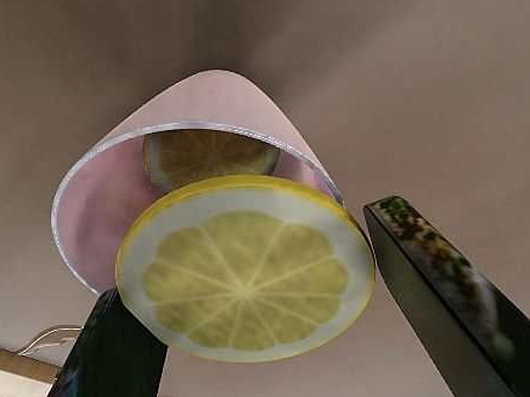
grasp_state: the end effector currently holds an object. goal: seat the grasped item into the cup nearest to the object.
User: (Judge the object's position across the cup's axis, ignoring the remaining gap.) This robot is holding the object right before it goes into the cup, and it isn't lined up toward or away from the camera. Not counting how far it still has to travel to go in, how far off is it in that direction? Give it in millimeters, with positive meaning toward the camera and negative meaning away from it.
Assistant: +1.0 mm
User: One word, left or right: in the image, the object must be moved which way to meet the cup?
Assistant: left
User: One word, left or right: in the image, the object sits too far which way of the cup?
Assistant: right
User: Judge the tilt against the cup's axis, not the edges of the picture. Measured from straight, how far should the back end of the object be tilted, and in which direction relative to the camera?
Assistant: 5.7°, away from the camera
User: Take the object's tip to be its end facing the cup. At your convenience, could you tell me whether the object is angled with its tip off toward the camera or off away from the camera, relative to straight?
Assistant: Away
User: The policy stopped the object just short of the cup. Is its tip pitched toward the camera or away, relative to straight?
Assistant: Its tip is pitched away from the camera.
